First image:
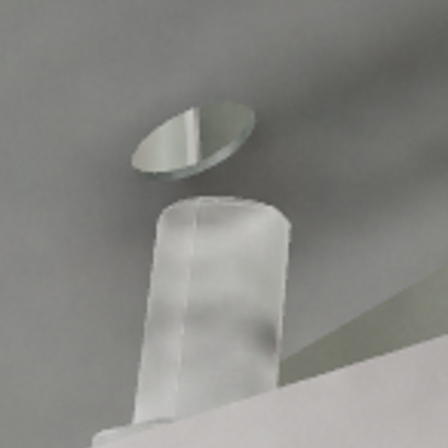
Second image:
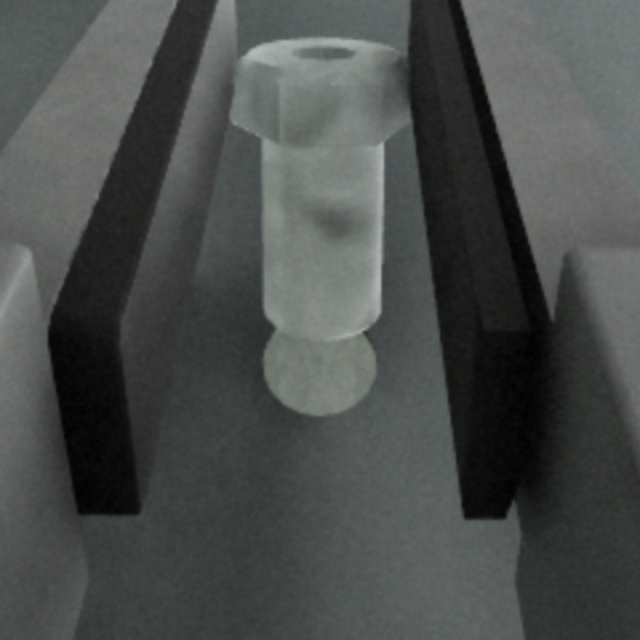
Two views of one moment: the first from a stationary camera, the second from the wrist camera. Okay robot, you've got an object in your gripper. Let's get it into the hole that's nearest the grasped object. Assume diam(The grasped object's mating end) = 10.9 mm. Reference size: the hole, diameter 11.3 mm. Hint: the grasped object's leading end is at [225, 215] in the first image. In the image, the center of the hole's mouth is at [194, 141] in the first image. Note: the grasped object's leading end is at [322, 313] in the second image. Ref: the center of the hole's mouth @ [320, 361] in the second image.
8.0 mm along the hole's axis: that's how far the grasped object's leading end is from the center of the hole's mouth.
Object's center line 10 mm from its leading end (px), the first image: [214, 331]
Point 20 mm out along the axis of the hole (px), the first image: [287, 333]
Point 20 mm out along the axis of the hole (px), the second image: [317, 237]
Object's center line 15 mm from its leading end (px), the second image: [323, 161]
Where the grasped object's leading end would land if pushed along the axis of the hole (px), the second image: [323, 358]
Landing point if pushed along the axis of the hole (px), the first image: [190, 142]

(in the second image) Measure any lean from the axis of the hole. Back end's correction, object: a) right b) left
b

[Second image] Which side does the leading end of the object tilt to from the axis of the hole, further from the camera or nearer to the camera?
Nearer

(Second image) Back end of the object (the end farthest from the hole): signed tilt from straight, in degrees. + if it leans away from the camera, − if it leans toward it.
29°

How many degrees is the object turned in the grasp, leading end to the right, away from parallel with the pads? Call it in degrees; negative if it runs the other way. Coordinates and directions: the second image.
0

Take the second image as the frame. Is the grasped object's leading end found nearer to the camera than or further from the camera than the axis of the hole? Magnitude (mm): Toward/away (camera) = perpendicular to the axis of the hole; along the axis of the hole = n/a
0.3 mm further

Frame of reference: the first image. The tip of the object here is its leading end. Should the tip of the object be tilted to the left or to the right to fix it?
The tip should be tilted to the left.

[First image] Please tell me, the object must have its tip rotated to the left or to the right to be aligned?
To the left.
